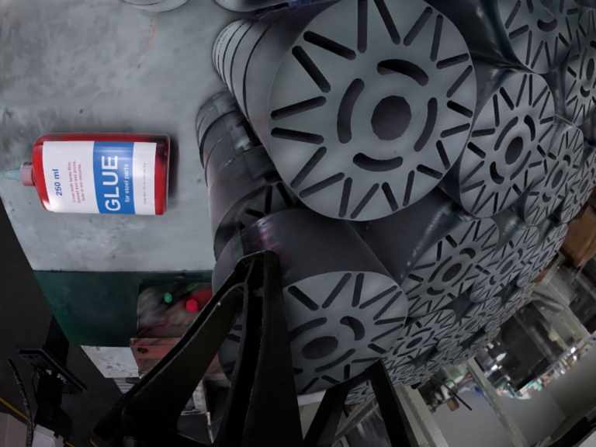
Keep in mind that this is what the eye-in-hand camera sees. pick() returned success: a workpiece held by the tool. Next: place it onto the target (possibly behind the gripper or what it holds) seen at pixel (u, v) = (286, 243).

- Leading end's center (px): (292, 279)
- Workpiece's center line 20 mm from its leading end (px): (304, 310)
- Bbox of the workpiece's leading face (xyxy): [211, 208, 364, 331]
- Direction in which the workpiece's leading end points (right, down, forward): [-0.27, -0.49, 0.83]
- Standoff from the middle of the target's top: 22.2 mm
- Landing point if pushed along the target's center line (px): (280, 249)

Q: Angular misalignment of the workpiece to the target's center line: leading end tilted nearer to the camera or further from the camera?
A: Further
